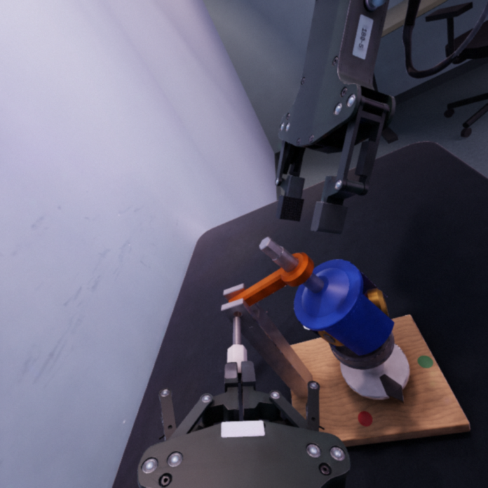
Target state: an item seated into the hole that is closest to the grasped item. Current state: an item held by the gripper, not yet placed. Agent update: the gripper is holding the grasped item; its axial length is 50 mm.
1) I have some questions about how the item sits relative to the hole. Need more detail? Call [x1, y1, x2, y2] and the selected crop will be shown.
[190, 270, 290, 370]
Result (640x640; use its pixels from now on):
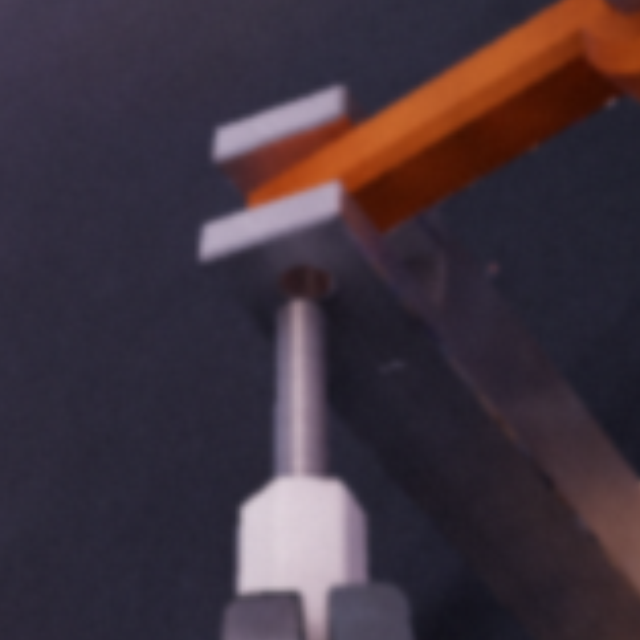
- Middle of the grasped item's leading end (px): [300, 310]
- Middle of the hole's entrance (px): [305, 283]
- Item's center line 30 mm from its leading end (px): [302, 523]
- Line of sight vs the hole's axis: 52 deg
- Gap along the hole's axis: 1.3 mm
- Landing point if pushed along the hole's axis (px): [301, 302]

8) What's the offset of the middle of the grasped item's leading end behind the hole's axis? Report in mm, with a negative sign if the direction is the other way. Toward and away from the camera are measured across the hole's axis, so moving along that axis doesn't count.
3.7

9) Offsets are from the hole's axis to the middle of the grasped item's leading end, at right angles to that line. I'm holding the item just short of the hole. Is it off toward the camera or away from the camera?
It's off away from the camera.

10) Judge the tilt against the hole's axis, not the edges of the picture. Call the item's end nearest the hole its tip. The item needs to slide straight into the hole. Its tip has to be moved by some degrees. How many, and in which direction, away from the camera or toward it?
2 degrees, toward the camera.

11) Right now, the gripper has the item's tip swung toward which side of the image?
Left
